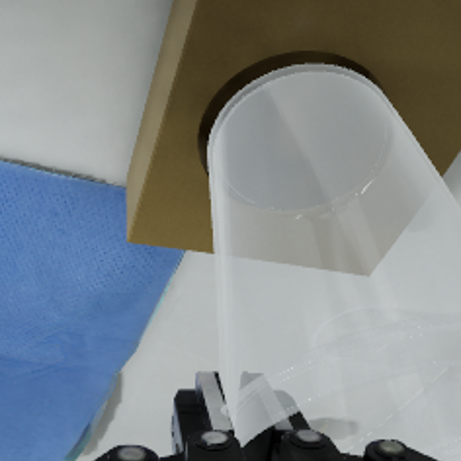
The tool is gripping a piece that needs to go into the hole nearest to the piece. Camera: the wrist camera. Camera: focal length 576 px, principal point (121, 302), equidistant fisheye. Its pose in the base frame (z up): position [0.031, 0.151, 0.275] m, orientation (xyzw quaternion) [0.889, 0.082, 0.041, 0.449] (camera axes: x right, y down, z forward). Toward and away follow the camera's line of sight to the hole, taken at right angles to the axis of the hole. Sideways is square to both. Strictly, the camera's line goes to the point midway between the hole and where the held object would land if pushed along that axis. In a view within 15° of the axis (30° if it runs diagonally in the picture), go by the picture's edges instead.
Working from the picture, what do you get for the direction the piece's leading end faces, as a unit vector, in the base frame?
[0.00, -0.01, -1.00]
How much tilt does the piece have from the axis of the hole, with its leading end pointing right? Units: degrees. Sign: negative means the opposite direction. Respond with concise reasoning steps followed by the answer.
Leading end at (303, 146)
50 mm back along its center line: (334, 235)
If it were straight, that would be at (334, 236)
The difference has a component of 0.7 px right
At about 2.82 px/mm, that's 0.7 / 2.82 = 0.2 mm
Its tail end leans asin(0.2 / 50) = 0° that way
So: 0
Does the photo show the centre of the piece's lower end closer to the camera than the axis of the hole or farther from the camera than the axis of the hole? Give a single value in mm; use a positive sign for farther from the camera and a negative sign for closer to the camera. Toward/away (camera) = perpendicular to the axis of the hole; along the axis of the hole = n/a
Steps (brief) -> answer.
Leading end at (303, 146), hole at (298, 139)
Gap along the axis ≈ 6.6 mm
Pushed straight in, it lands at (300, 136)
Its miss has a component of 1.8 px closer to the camera
Scale that way ≈ 1.85 px/mm
Offset = 1.8 / 1.85 = 1.0 mm
So: -1.0
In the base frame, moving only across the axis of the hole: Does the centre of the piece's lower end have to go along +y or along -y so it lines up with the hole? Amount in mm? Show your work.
Move right ≈ -1.1 mm, along [0.79, 0.62, 0.00]
Move farther from the camera ≈ 1.0 mm, along [0.62, -0.79, 0.00]
y: -1.1 × 0.62 + 1.0 × -0.79 = -1.5 mm
So: 1.5 mm -y
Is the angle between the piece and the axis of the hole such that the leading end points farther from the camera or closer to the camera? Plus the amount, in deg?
0 deg
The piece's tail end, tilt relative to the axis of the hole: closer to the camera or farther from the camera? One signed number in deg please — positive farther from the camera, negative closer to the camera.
0
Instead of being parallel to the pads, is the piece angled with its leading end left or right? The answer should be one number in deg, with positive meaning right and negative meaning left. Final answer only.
-1
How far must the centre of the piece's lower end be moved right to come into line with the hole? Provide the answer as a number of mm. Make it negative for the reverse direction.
-1.1
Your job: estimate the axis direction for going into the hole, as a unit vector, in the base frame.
[0.00, 0.00, -1.00]
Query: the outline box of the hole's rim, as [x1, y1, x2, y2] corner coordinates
[197, 50, 393, 210]
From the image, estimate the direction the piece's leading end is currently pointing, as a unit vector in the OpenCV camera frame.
[0.00, -0.80, 0.60]
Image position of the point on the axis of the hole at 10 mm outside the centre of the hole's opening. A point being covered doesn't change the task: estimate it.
(303, 154)
